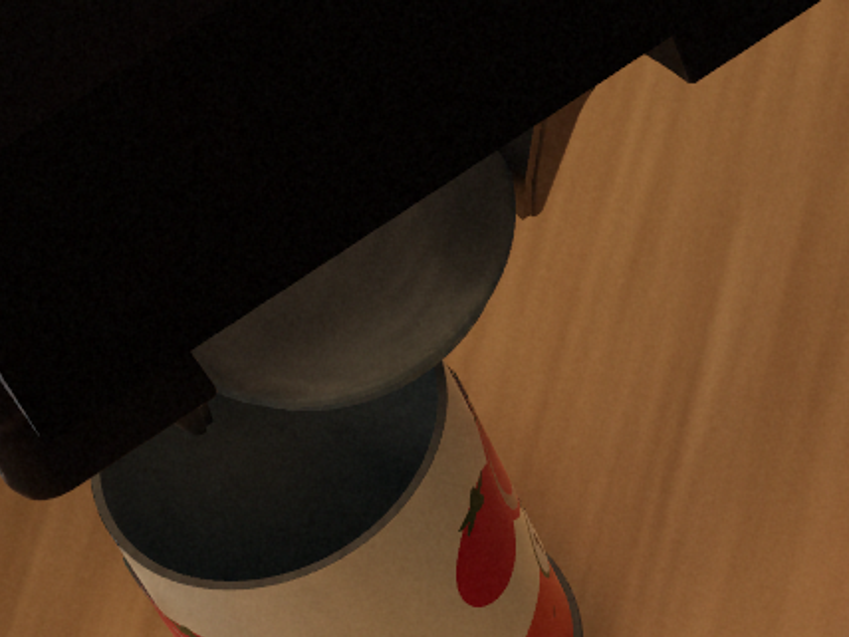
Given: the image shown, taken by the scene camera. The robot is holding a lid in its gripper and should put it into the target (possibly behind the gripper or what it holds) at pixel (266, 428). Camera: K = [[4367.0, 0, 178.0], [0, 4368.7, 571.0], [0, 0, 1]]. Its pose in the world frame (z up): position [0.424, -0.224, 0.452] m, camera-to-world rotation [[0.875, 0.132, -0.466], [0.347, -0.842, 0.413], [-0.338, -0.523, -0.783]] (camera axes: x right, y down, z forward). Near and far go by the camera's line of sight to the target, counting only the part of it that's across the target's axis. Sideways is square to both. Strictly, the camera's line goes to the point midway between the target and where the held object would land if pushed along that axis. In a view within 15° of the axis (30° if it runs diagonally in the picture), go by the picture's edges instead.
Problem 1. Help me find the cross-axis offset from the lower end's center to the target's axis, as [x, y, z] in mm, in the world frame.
[-4.2, -19.4, 0.0]

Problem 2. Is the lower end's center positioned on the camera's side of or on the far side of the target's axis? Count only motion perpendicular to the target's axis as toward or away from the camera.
Far side

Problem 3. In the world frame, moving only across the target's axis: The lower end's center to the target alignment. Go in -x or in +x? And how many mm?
-x, 4.2 mm

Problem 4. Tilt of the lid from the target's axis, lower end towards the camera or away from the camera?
Away

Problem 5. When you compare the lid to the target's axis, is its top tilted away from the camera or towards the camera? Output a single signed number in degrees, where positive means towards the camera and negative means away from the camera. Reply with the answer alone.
6

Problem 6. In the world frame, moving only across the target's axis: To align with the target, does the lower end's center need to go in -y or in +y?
-y

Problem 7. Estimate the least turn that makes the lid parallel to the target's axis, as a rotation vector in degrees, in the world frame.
[-3, -5, 0]

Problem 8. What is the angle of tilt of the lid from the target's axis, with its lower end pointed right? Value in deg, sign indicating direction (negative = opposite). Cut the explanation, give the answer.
-1

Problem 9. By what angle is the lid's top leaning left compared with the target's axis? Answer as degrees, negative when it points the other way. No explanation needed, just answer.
-1

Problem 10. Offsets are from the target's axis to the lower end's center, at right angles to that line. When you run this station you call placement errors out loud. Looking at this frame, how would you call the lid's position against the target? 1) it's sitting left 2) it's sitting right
2

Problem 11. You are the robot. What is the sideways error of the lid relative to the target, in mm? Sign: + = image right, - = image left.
+16.5 mm
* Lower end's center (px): [332, 259]
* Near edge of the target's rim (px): [335, 554]
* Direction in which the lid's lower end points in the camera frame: [0.28, 0.46, 0.84]
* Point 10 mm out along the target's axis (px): [238, 381]
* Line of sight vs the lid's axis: 35°
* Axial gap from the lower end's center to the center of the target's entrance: 7.7 mm
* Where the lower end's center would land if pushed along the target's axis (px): [353, 296]
